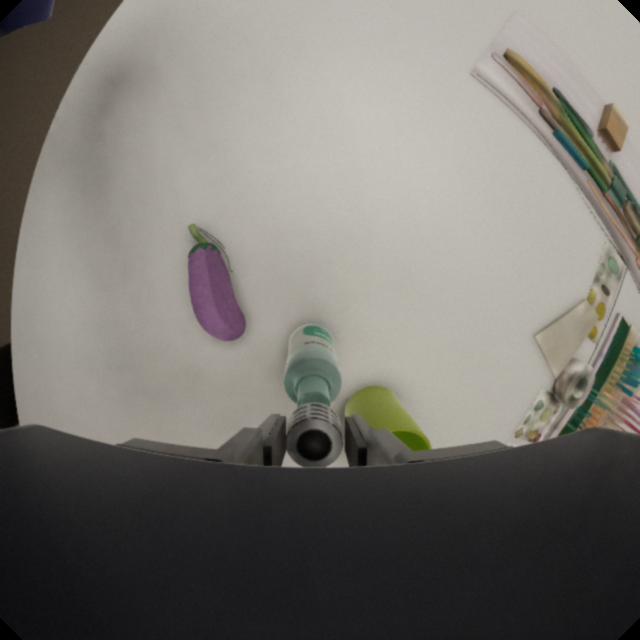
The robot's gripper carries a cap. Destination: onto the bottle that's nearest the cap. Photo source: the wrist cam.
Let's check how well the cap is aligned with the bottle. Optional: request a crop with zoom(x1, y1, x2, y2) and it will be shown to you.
zoom(240, 360, 360, 480)
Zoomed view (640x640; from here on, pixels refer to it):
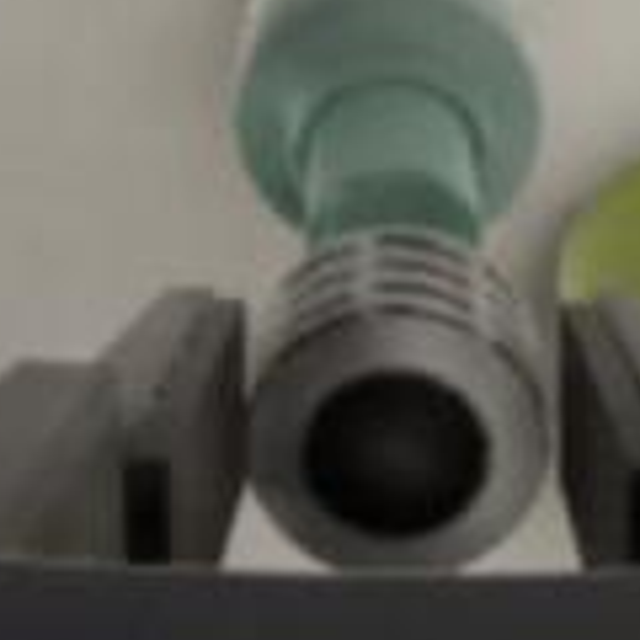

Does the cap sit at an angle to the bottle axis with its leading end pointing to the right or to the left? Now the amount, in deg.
right, 1°

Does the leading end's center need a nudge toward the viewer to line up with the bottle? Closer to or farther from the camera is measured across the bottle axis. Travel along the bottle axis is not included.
no

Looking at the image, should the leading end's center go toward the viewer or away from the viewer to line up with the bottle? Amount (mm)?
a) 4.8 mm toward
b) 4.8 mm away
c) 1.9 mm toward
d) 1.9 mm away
b

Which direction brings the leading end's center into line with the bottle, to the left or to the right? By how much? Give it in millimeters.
right, 0.3 mm

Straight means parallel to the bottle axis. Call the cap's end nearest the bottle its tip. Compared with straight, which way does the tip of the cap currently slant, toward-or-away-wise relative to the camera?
Away from the camera

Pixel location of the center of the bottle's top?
(393, 244)

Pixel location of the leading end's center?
(395, 359)

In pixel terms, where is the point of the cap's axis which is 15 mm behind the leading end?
(395, 418)

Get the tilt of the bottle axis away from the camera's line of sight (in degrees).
31°

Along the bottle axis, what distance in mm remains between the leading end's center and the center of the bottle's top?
29.7 mm

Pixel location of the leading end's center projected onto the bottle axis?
(400, 399)

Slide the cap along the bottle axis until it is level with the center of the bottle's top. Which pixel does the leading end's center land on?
(390, 208)
